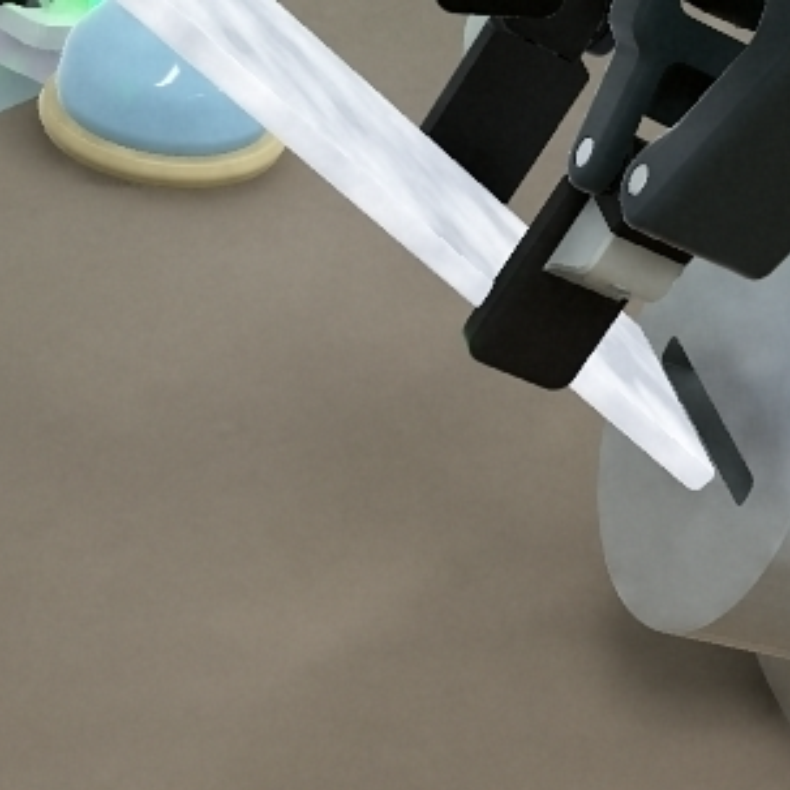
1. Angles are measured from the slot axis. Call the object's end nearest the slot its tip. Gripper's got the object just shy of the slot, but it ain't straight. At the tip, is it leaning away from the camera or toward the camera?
Away
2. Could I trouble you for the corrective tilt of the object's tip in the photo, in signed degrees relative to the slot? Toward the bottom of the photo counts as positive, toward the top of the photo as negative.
-21°
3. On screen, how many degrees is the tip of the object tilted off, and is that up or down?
21°, down
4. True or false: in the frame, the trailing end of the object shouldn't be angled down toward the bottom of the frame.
False
